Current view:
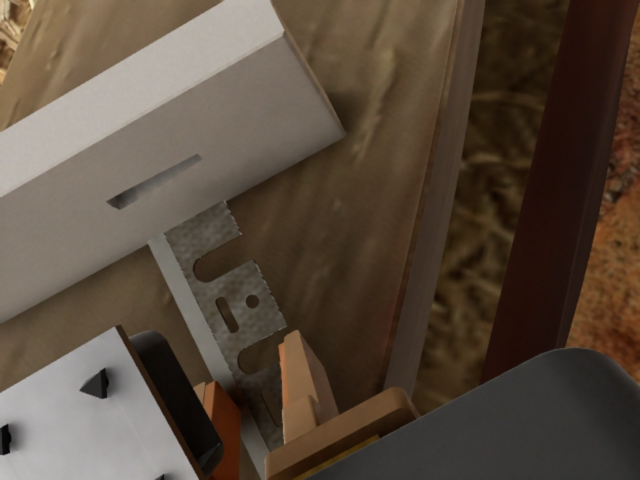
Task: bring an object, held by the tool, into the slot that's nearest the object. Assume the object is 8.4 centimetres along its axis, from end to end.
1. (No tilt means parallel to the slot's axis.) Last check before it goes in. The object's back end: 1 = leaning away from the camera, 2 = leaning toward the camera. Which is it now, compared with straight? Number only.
1
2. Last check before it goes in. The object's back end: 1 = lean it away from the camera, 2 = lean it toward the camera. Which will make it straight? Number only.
2
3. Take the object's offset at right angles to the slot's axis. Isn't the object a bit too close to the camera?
No
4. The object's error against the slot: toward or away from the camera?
Away
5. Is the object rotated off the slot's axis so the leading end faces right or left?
Left
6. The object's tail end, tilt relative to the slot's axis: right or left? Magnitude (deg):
Right, 5.1°
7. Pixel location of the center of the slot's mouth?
[156, 181]
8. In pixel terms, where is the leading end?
[185, 221]
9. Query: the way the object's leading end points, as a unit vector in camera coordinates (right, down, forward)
[-0.46, -0.88, 0.13]
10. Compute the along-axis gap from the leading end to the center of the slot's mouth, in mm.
13.9 mm
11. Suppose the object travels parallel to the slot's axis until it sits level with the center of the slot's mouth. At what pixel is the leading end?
[169, 179]
